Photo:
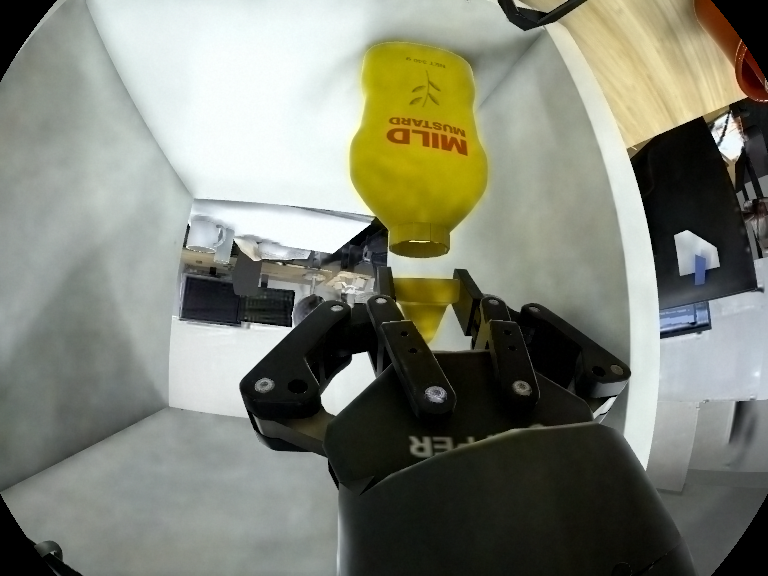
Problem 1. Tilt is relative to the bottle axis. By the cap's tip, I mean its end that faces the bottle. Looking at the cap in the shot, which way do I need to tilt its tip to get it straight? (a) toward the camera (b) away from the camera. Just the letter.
b
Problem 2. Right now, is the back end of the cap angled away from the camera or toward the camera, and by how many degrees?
Away from the camera, 11 degrees
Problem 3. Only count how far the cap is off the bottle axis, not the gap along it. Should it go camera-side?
Yes.
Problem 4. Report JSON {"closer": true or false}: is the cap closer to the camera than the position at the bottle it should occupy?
{"closer": false}
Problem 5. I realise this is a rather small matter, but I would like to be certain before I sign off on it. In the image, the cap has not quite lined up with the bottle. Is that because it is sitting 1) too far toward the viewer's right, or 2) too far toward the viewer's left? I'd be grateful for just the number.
1
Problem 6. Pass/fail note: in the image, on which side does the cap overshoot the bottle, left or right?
Right
